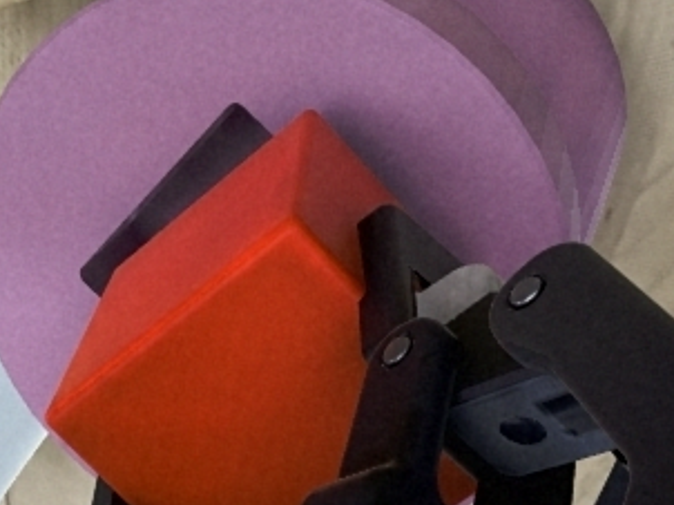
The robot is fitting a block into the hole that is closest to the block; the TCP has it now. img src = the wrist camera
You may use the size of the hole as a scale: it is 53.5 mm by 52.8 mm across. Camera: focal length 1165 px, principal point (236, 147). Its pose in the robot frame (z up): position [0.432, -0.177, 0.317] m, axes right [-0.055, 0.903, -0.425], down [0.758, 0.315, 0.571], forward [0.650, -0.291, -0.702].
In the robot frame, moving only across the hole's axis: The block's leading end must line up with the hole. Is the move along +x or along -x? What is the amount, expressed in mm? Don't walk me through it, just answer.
5.9 mm +x

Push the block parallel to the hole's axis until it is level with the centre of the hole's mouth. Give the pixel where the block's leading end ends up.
(308, 270)

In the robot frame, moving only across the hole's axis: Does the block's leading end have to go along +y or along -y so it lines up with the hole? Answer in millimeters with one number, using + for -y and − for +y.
11.2

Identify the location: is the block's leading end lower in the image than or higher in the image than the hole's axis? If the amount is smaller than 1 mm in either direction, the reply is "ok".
Higher

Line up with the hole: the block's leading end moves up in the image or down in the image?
Down

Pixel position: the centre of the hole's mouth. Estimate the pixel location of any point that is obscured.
(247, 282)

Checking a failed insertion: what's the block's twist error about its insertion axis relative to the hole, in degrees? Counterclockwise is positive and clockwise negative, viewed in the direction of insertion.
-7°

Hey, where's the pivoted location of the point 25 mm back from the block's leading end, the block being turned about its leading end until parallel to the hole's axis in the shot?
(263, 344)

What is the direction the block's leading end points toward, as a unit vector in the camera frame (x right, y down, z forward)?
[0.11, -0.32, 0.94]

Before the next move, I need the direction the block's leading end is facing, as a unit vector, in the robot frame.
[0.36, -0.27, -0.89]

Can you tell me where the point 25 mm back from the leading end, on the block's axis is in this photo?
(290, 349)

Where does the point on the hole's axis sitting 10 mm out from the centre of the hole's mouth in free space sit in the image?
(232, 302)

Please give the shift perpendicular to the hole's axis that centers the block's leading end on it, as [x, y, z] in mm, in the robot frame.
[5.9, -11.2, 3.4]

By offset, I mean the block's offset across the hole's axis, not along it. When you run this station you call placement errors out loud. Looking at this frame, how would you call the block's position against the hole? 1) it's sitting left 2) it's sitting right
2

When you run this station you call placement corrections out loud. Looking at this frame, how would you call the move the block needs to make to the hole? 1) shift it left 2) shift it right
1

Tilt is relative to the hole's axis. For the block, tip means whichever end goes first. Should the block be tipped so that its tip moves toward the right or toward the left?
Its tip should move toward the right.

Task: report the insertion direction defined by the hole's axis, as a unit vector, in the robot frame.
[0.36, -0.09, -0.93]

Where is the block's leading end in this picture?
(299, 285)

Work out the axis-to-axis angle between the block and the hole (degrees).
11
